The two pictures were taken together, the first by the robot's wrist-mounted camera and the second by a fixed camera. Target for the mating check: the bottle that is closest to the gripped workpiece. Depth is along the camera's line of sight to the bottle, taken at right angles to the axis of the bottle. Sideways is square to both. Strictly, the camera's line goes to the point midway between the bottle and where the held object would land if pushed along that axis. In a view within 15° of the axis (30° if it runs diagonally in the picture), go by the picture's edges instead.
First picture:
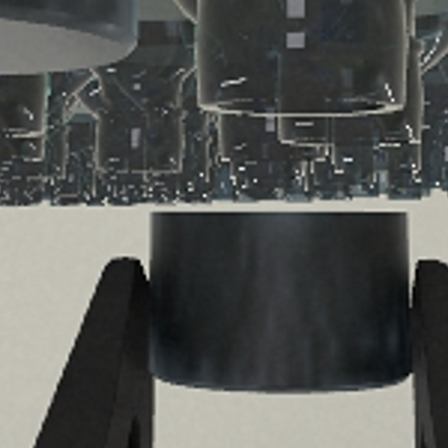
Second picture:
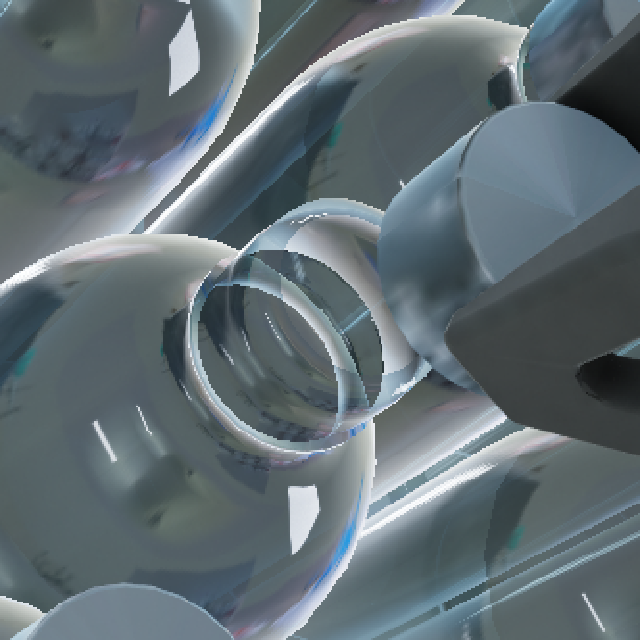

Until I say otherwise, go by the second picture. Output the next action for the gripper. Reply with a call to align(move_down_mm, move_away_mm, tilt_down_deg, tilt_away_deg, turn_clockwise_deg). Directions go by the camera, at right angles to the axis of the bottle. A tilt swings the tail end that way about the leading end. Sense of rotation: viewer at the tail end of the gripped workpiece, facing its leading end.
align(-7.7, -5.8, 0, 0, 0)
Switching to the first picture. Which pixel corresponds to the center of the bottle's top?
[301, 107]
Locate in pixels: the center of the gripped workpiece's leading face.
[278, 212]
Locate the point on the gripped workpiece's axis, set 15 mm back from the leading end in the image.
[279, 355]
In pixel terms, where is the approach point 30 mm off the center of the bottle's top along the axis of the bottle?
[303, 371]
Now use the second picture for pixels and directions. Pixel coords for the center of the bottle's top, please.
[357, 294]
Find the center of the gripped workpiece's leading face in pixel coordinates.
[486, 281]
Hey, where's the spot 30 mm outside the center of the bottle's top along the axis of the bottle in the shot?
[501, 180]
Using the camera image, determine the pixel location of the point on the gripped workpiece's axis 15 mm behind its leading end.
[564, 226]
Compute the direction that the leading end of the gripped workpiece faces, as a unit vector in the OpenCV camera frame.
[-0.42, 0.35, 0.84]
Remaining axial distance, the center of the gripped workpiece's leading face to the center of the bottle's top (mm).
12.3 mm
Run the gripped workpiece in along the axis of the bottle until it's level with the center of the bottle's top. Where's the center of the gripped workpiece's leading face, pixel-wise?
[429, 323]
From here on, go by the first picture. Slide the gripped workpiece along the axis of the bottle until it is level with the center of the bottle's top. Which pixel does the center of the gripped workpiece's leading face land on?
[277, 99]
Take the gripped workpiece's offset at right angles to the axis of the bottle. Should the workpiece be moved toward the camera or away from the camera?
away from the camera
